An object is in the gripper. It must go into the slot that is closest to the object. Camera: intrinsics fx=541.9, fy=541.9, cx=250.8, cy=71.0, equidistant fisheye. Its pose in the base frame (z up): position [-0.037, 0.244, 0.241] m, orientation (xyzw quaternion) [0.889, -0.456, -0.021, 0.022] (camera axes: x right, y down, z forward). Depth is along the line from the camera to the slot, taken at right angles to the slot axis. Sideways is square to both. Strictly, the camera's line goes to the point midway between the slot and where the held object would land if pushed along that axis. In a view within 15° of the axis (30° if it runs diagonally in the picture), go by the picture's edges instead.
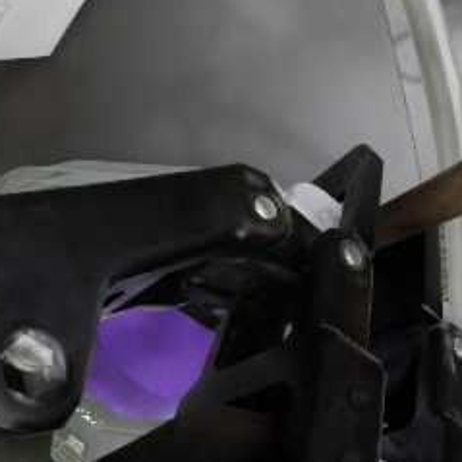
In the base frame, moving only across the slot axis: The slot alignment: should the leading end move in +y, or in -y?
+y
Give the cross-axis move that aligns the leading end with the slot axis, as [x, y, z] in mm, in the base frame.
[-1.9, 2.4, 3.0]
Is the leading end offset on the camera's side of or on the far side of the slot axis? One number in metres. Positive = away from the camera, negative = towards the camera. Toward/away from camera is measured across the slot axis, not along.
+0.0041
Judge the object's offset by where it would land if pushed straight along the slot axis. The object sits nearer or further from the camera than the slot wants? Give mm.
Further, 4.1 mm.
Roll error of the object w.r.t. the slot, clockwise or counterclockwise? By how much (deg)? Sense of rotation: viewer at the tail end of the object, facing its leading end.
10° clockwise
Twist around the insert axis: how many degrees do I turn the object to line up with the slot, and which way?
10°, counterclockwise
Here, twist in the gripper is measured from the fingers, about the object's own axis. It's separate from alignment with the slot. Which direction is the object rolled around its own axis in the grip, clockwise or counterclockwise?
Clockwise
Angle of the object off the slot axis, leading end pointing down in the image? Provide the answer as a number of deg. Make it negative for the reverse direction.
-11
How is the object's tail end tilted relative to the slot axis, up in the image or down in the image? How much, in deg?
11° down
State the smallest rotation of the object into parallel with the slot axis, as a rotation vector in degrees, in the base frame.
[-5, 5, 8]
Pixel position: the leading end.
x=199, y=299
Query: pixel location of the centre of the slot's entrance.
x=186, y=305
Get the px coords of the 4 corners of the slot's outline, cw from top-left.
x=156, y=275, x=224, y=319, x=217, y=334, x=147, y=289
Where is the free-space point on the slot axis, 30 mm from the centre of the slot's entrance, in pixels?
x=225, y=272
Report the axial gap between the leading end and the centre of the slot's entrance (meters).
0.0027
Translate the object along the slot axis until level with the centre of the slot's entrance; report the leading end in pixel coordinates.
x=196, y=301
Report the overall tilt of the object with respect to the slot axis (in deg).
11
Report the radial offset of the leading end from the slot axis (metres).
0.0042
